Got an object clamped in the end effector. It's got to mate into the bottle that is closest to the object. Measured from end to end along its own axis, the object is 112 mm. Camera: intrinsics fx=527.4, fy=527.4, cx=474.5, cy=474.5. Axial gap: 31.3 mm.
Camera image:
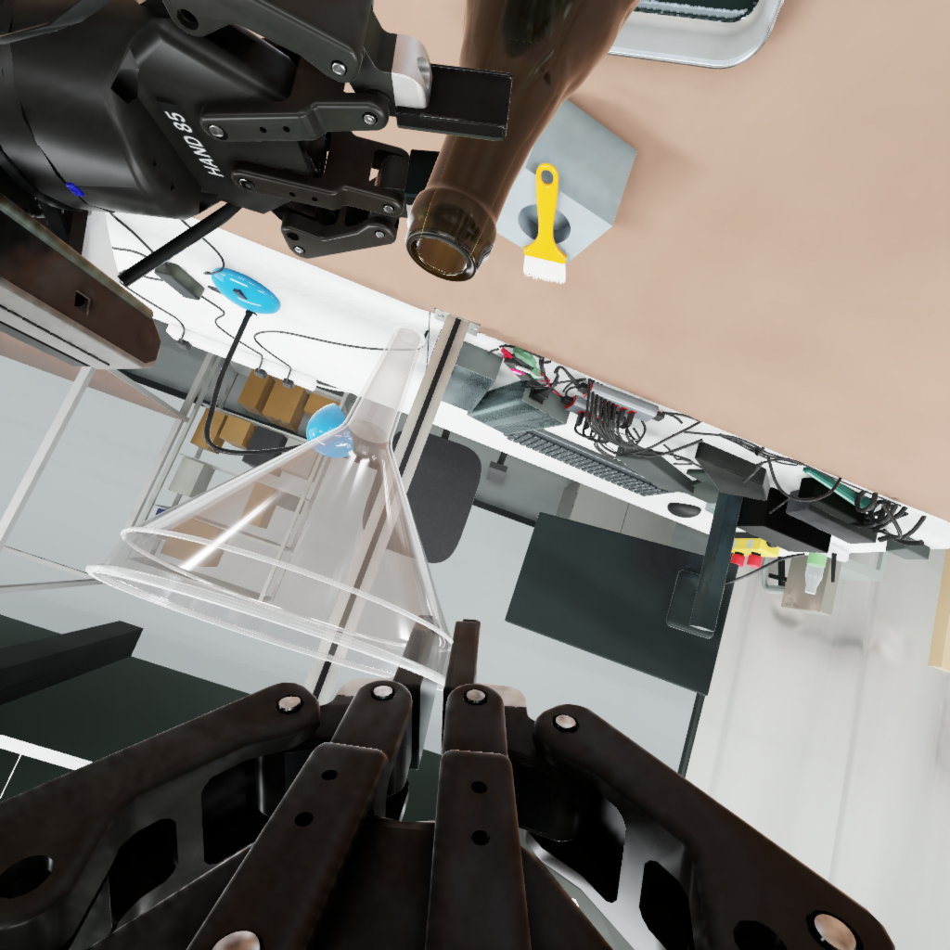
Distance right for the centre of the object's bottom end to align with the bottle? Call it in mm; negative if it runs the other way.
0.2
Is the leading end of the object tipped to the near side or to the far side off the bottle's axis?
Far side
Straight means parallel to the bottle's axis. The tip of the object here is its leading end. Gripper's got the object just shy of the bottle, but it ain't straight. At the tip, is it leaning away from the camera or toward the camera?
Away
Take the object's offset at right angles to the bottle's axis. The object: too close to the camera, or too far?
Too far
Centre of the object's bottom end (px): (409, 334)
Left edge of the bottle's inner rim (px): (415, 245)
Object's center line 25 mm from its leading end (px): (386, 388)
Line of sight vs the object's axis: 53°
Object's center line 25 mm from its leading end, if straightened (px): (385, 395)
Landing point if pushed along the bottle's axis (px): (438, 261)
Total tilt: 14°
